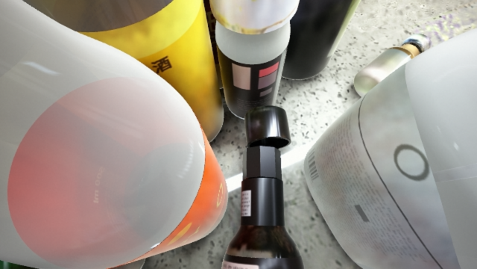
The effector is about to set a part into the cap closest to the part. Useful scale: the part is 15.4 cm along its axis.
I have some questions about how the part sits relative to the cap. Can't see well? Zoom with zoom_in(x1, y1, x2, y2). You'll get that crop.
zoom_in(140, 69, 340, 269)
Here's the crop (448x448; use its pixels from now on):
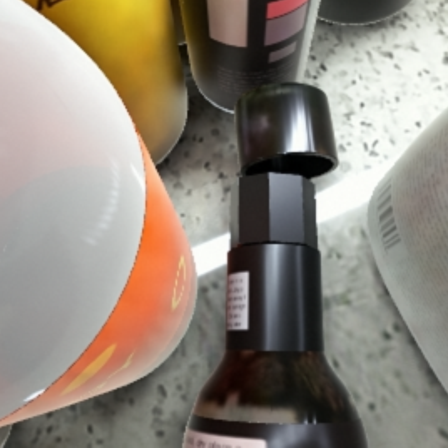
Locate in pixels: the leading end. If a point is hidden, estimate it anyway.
[272, 185]
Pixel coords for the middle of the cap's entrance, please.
[288, 169]
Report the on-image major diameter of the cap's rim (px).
89
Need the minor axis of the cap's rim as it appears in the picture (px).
25
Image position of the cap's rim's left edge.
[244, 173]
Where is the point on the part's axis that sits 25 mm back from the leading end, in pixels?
[273, 260]
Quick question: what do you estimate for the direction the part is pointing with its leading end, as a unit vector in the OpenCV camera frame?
[0.02, -0.93, 0.35]
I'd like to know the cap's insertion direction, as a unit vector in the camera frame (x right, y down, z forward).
[-0.07, -0.94, 0.33]
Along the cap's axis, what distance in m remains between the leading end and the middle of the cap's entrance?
0.005 m
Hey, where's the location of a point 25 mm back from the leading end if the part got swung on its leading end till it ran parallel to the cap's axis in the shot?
[279, 260]
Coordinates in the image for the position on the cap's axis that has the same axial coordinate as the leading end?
[290, 182]
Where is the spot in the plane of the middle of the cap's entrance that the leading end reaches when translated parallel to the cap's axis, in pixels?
[270, 172]
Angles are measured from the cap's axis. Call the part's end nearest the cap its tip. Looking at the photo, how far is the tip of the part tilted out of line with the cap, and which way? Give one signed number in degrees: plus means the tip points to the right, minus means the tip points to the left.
5°
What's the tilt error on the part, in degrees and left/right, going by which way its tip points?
5° right
